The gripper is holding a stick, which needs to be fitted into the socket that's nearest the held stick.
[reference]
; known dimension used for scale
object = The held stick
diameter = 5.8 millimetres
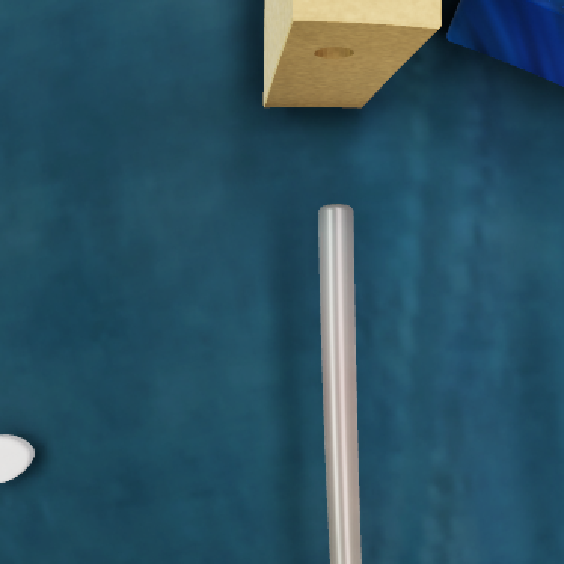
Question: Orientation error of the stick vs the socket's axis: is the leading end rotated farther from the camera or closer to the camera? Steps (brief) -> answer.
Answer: If it were straight, the stick would be seen about 84° from end-on
It's seen about 78° from end-on
Its back end leans 84 - 78 = 6° closer to the camera, so its leading end points farther from the camera
Answer: Farther
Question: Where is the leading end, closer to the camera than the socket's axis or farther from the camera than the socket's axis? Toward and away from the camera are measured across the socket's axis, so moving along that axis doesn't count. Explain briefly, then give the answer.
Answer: Leading end at (335, 206), socket at (334, 53)
Gap along the axis ≈ 27.5 mm
Pushed straight in, it lands at (335, 55)
Its miss has a component of 2.9 px farther from the camera
Scale that way ≈ 1.71 px/mm
Offset = 2.9 / 1.71 = 1.7 mm
Answer: Farther
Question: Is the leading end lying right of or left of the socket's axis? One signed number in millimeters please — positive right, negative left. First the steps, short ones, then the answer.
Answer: Leading end at (335, 206), socket at (334, 53)
Gap along the axis ≈ 27.5 mm
Pushed straight in, it lands at (335, 55)
Its miss has a component of 1.4 px right
Scale that way ≈ 6.02 px/mm
Offset = 1.4 / 6.02 = 0.2 mm
Answer: 0.2
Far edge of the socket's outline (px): (334, 58)
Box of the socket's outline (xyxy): [313, 47, 354, 58]
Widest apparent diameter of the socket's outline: 41 px
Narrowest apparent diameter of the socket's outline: 12 px
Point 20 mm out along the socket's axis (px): (334, 162)
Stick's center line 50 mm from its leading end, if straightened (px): (342, 486)
